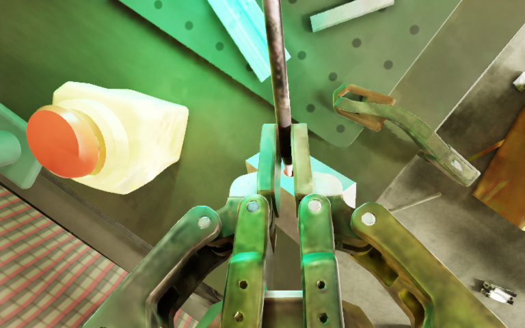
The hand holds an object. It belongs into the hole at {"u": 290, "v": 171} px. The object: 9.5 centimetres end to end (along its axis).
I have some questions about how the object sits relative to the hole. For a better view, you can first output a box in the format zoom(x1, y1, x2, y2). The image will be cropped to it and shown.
zoom(230, 90, 350, 210)
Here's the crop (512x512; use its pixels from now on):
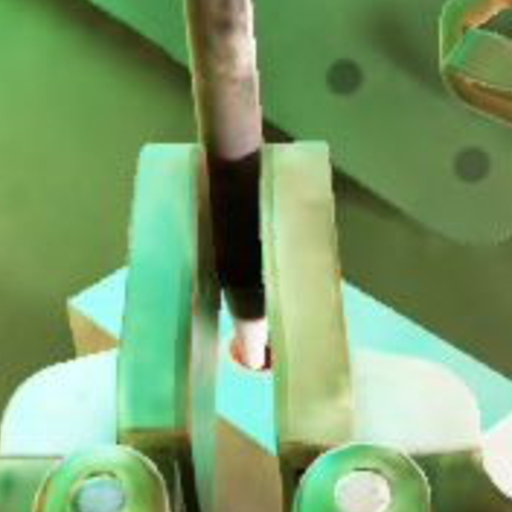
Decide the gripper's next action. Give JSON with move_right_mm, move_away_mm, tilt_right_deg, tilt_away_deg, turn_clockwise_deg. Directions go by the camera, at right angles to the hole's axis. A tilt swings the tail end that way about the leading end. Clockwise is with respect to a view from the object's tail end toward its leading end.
{"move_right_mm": 1.0, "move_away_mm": 10.1, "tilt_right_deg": -1, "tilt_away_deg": -1, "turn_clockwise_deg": 0}
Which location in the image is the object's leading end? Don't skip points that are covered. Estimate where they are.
(253, 363)
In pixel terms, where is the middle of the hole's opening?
(259, 349)
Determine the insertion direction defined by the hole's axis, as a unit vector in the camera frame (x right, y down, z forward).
[0.14, 0.76, 0.63]
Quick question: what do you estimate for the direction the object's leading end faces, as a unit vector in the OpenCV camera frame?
[0.13, 0.77, 0.62]
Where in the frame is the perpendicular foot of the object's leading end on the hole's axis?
(255, 308)
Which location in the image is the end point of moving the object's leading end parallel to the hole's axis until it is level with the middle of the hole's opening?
(258, 404)
